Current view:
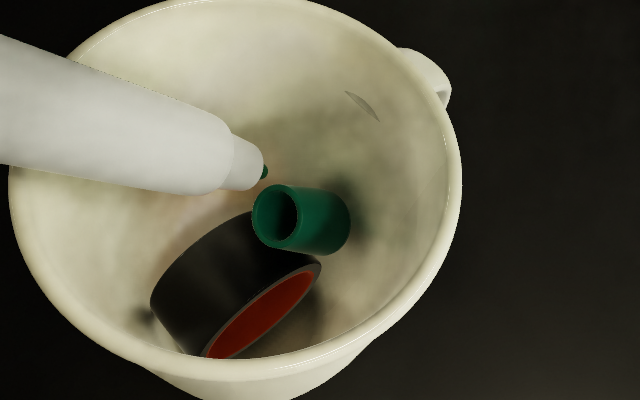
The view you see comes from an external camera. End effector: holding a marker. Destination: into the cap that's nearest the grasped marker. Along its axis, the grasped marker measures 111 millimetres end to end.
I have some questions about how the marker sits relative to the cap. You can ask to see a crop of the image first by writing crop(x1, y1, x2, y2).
crop(110, 30, 410, 330)
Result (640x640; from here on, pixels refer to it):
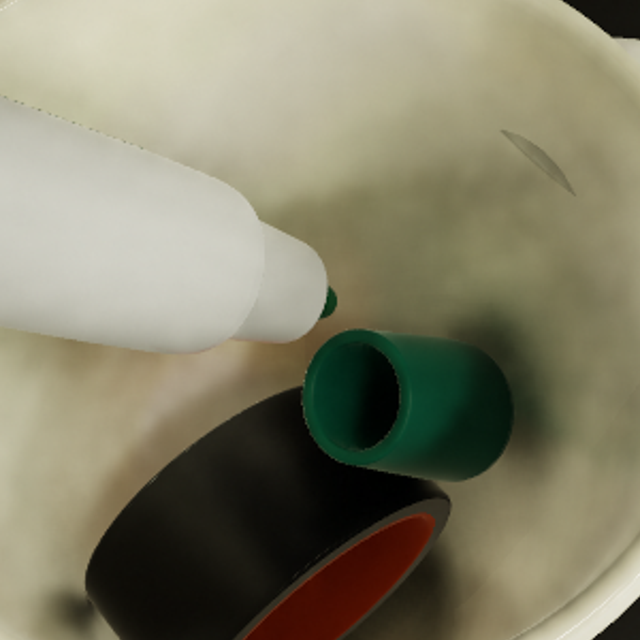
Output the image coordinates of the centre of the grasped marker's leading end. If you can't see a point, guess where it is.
(326, 303)
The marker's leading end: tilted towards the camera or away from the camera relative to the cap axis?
Away
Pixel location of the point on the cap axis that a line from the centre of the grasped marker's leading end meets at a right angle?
(298, 387)
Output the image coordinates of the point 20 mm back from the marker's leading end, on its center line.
(204, 269)
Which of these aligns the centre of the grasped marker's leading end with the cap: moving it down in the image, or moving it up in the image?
Down
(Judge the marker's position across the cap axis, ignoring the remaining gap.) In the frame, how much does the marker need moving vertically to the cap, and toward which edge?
9.8 mm, toward the bottom edge
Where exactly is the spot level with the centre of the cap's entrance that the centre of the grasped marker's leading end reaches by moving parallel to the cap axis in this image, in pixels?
(380, 316)
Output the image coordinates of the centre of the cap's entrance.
(353, 396)
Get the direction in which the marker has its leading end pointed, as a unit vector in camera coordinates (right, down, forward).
[0.51, 0.12, 0.85]
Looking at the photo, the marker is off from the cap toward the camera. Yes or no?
Yes
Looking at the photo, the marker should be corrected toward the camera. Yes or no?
No
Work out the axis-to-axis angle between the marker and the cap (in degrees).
3
